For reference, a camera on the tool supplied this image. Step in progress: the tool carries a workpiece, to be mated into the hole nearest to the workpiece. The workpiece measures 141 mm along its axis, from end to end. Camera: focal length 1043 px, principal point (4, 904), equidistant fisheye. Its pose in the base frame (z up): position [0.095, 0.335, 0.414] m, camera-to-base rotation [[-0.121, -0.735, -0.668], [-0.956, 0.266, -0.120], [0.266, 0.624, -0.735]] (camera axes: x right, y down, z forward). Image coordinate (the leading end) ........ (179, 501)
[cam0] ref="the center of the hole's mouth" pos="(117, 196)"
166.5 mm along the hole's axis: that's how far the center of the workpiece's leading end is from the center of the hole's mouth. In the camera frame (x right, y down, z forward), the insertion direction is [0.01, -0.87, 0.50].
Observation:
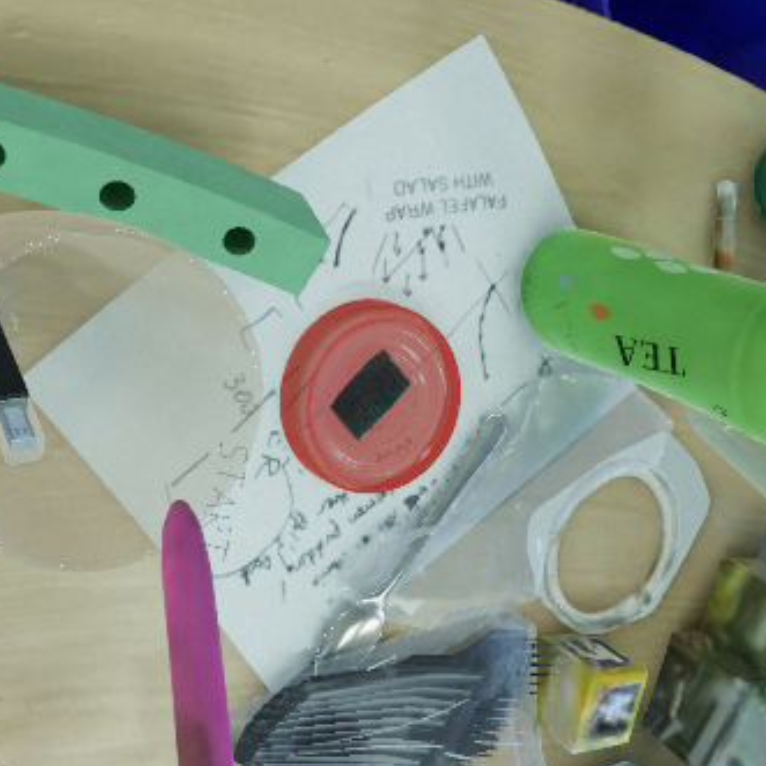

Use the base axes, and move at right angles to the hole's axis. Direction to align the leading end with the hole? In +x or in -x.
+x
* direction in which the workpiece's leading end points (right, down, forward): [-0.01, -0.96, 0.29]
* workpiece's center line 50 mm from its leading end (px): (202, 717)
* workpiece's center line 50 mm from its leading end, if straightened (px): (209, 680)
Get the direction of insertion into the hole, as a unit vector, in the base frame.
[0.30, -0.30, -0.91]
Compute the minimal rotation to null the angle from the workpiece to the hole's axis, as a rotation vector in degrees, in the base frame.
[1, 13, -4]
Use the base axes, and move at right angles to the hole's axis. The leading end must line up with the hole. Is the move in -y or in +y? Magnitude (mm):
0 mm
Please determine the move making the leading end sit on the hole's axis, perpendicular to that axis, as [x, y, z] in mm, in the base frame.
[2.1, 0.0, 0.7]
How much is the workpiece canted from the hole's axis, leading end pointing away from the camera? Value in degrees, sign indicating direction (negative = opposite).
-13
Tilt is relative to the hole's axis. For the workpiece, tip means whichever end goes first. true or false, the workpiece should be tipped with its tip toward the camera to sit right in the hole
false
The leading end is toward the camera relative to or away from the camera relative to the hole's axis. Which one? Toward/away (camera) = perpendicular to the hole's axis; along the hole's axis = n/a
away
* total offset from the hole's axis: 2 mm
